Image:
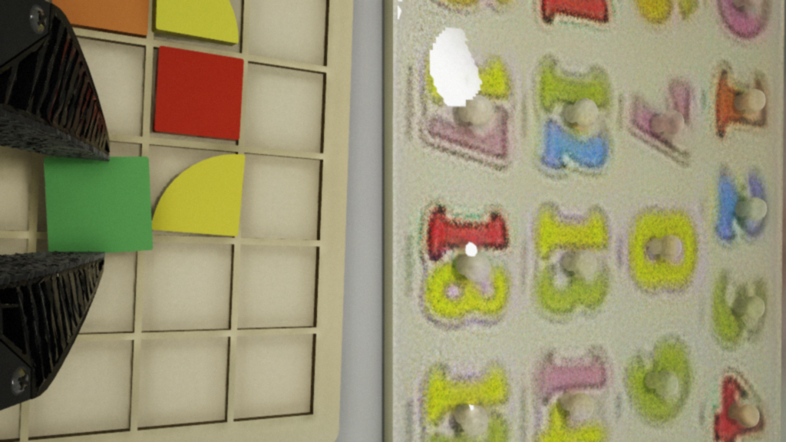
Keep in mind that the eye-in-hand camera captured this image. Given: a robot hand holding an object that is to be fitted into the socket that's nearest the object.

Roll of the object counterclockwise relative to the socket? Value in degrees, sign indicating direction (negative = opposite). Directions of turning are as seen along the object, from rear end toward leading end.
+5
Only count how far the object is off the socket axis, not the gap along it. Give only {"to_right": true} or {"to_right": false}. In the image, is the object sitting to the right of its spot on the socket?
{"to_right": true}
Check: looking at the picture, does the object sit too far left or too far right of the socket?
Too far right
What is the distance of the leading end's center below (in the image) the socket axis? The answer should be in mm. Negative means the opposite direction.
+5.8
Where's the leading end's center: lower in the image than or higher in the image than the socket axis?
lower
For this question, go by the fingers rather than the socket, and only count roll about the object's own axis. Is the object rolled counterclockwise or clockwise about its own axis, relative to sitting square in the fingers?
counterclockwise
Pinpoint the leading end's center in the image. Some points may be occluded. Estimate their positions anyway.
[98, 205]
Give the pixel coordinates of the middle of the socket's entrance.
[91, 186]
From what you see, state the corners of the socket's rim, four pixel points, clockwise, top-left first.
[40, 134], [142, 143], [138, 235], [36, 231]
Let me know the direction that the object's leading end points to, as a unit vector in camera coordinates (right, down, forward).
[-0.47, -0.01, 0.88]
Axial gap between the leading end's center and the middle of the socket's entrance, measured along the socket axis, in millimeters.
Unclear from nearly end-on: about 9 to 33 mm. A look from the side would help.
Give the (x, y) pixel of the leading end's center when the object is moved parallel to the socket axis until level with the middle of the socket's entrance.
[94, 205]
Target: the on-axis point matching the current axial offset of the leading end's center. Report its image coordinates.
[94, 184]
